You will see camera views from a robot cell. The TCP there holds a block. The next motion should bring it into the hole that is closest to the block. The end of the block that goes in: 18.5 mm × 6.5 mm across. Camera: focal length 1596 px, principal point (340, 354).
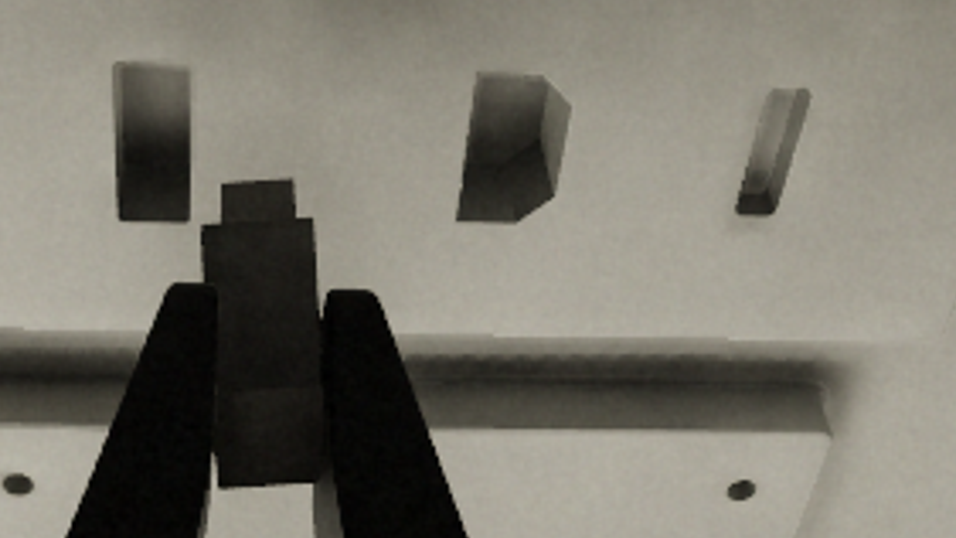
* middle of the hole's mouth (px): (152, 146)
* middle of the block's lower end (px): (264, 268)
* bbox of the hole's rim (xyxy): [112, 62, 190, 223]
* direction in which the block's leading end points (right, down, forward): [-0.05, -0.57, 0.82]
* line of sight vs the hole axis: 35 degrees
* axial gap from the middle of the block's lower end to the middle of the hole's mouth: 20 mm
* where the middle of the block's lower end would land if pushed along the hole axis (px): (262, 145)
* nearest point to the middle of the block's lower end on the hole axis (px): (144, 269)
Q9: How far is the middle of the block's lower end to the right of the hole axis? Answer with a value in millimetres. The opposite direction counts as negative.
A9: 11
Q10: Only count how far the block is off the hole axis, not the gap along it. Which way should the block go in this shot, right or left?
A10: It should go left.
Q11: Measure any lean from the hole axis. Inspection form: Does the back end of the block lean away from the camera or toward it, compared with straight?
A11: The back end leans 8° toward the camera.
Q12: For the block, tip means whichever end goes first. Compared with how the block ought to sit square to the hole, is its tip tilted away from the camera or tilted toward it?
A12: Away from the camera
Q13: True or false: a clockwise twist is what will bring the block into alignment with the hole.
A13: True
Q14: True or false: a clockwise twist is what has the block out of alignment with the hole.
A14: False
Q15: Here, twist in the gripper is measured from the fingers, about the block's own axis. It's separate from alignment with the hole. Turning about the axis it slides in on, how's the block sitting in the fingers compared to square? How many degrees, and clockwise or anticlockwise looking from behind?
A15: 7 degrees anticlockwise
